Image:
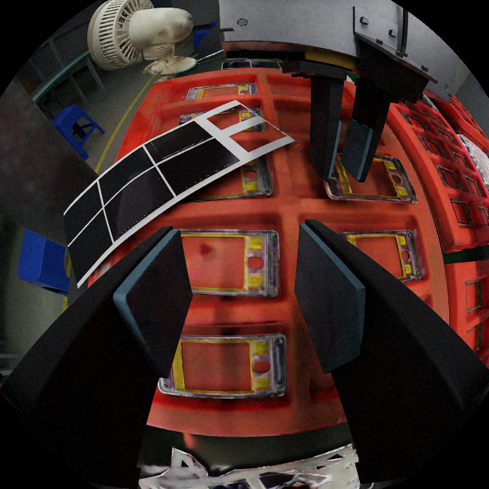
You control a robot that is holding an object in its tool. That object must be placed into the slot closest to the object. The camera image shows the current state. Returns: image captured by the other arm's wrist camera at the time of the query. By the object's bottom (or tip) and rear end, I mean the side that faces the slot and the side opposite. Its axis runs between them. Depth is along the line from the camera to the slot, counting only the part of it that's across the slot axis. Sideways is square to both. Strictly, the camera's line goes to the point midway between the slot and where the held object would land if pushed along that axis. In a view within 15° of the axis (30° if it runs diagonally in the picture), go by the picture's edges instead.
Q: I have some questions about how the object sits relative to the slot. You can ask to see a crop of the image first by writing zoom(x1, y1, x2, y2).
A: zoom(210, 70, 450, 310)
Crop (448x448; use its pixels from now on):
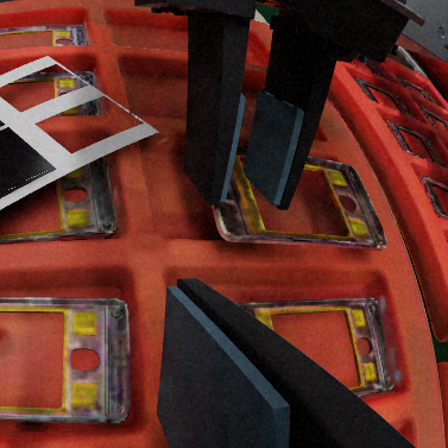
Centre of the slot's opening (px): [269, 186]
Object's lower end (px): [299, 199]
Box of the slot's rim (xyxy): [136, 130, 376, 249]
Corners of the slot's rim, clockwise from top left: [136, 130], [335, 154], [376, 249], [160, 241]
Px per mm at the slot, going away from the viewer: 1.2
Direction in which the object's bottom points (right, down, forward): [0.01, 0.29, 0.96]
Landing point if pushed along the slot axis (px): [284, 216]
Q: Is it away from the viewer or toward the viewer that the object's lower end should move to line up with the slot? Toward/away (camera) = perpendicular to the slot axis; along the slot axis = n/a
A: Away
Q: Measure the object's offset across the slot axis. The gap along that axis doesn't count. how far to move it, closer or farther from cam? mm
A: farther, 10.2 mm
